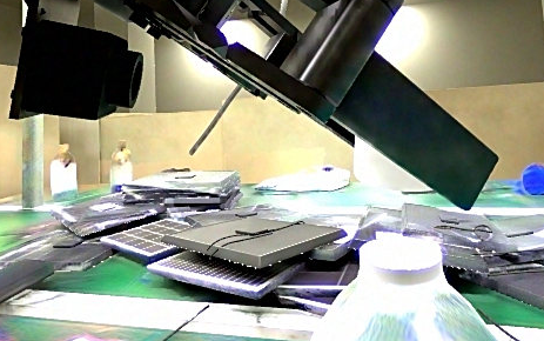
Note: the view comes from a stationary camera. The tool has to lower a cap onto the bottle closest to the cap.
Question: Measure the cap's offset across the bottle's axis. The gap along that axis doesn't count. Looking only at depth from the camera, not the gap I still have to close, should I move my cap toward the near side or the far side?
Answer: Toward the near side.

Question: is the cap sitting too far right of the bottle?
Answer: yes

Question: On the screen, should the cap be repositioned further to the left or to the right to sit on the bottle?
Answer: It should be repositioned further to the left.

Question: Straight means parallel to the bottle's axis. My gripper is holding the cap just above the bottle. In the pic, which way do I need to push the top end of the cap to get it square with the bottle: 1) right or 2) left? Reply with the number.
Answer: 2

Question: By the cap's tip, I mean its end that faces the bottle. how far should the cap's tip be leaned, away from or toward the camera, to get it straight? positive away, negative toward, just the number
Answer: -7°

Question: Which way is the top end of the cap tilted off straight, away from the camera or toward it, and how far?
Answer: Toward the camera, 7 degrees

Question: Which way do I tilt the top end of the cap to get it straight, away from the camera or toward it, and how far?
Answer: Away from the camera, 7 degrees
